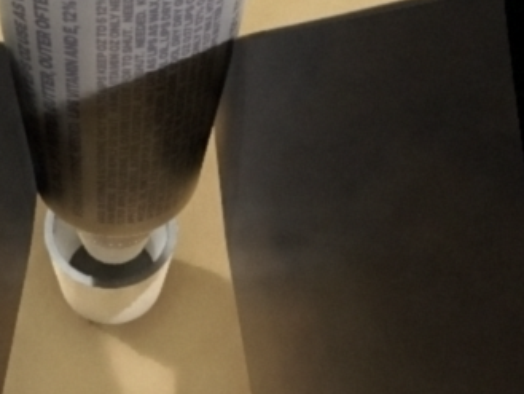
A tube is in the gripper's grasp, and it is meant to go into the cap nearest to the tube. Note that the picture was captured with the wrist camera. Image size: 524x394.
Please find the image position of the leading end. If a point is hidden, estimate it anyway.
[114, 238]
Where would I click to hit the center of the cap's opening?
[110, 227]
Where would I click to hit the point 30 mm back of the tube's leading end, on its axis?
[121, 71]
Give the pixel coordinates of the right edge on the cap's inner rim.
[168, 227]
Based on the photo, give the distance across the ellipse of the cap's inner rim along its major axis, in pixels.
114 px
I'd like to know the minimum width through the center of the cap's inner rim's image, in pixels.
101 px
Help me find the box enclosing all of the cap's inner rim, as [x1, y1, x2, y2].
[53, 178, 167, 279]
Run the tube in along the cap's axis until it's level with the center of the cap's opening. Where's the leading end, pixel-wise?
[113, 242]
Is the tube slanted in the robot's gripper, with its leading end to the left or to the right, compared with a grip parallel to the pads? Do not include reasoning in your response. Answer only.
Left
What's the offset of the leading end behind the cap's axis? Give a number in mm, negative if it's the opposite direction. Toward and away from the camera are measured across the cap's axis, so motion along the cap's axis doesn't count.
-1.9
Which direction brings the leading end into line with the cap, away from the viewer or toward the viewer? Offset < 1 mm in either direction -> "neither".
Away
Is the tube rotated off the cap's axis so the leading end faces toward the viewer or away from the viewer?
Toward
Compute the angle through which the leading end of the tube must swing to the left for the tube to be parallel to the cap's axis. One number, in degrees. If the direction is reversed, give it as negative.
-1
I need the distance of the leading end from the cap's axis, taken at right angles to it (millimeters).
1.9 mm
